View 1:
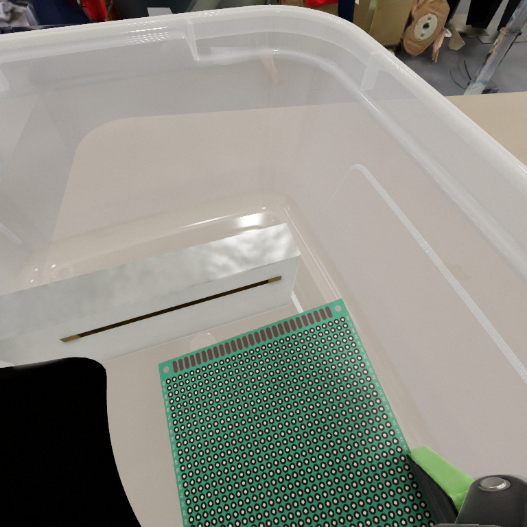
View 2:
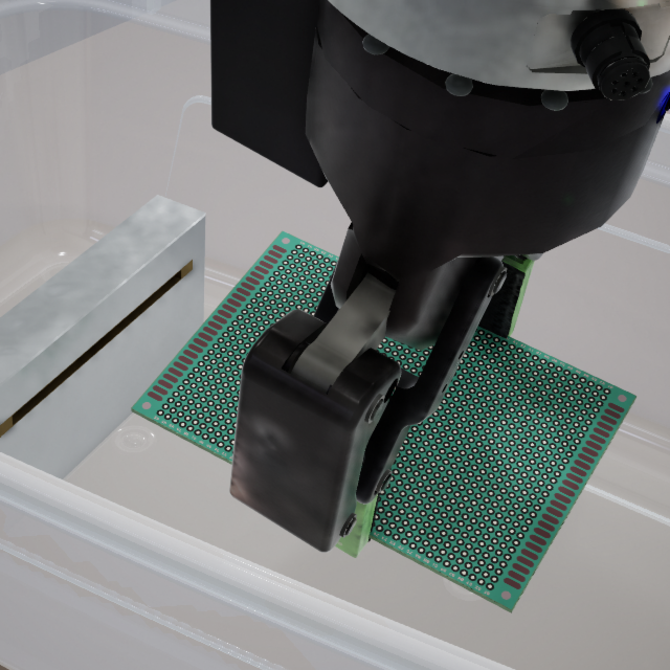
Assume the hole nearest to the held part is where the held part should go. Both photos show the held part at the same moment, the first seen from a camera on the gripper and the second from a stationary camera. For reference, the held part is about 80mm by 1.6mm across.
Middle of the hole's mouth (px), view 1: (178, 307)
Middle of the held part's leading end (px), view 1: (249, 331)
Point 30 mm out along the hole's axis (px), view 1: (193, 376)
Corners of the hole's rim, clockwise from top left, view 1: (76, 334), (268, 279), (268, 283), (80, 337)
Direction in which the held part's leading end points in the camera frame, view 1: [-0.30, -0.86, 0.41]
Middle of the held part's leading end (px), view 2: (210, 316)
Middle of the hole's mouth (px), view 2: (102, 342)
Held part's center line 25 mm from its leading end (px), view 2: (281, 351)
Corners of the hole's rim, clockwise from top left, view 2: (11, 415), (181, 269), (181, 278), (12, 425)
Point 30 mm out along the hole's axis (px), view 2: (189, 379)
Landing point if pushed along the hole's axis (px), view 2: (152, 293)
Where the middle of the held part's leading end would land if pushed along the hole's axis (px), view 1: (235, 288)
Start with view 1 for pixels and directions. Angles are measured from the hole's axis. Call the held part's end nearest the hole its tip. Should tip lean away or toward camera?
away
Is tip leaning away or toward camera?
toward
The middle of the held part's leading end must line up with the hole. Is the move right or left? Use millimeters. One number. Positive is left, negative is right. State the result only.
25.5
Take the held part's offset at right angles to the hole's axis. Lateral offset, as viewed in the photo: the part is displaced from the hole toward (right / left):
Right
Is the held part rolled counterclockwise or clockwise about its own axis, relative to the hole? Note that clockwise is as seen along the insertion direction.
Counterclockwise
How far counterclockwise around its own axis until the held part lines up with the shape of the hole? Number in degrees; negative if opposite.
-13
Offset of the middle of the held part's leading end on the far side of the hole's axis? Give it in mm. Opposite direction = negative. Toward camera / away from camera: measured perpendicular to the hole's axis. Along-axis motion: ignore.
-2.7
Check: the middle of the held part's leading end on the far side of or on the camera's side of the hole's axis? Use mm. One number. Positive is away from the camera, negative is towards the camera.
-2.7
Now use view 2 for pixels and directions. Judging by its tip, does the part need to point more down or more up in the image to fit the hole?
down
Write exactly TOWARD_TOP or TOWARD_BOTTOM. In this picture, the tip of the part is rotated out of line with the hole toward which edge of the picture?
TOWARD_TOP
